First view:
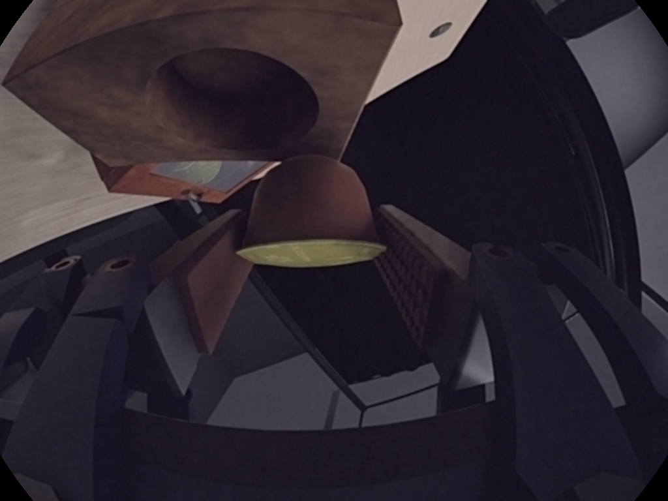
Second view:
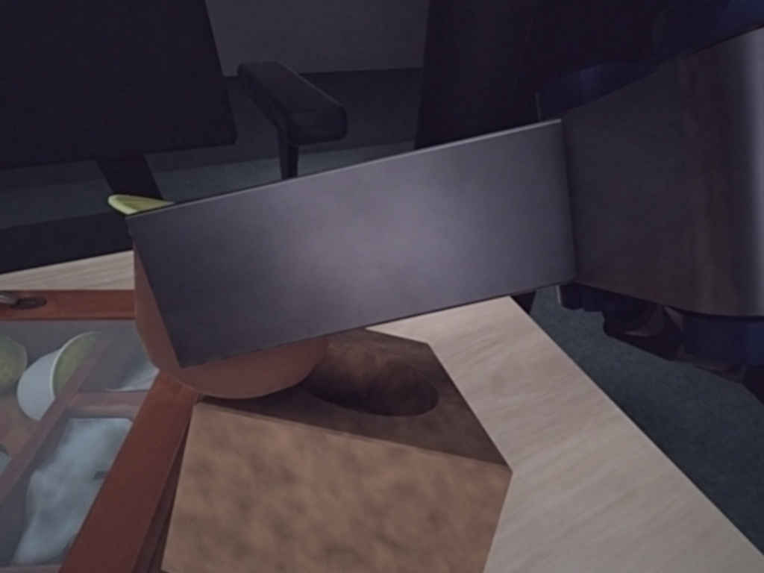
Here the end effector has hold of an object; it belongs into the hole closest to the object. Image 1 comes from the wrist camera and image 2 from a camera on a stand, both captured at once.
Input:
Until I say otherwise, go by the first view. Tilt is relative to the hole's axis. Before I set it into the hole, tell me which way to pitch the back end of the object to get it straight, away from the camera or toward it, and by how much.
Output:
Away from the camera by 4°
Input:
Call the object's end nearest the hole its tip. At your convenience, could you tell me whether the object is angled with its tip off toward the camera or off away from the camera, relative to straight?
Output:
Away
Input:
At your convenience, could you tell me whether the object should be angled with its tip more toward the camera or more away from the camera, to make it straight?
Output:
Toward
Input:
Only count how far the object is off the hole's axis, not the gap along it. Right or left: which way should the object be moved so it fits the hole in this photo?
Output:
left
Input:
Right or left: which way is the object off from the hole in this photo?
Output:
It's off to the right.
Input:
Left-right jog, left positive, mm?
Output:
27.4 mm
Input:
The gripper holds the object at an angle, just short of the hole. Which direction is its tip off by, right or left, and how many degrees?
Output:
Left, 3 degrees
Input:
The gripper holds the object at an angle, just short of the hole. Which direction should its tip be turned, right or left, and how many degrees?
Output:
Right, 3 degrees
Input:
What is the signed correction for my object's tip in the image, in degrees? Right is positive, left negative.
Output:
3°
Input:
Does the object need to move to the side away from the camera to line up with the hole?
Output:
No
